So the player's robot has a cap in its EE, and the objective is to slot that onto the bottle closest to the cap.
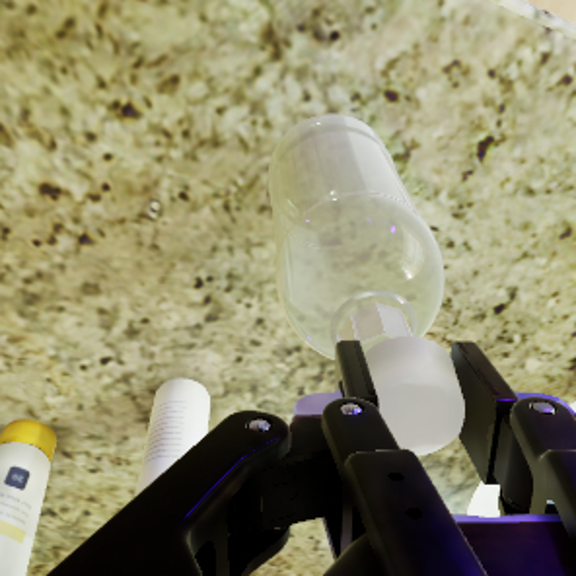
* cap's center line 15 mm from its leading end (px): (411, 412)
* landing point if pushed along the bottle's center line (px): (396, 353)
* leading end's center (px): (403, 375)
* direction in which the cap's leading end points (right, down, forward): [0.02, -0.58, 0.81]
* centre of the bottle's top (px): (383, 363)
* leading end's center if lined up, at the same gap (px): (390, 385)
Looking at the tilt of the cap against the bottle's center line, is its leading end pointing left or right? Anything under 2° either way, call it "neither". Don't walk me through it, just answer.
right
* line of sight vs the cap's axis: 41°
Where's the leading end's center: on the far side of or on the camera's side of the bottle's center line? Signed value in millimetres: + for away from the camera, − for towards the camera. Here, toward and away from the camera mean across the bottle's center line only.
-2
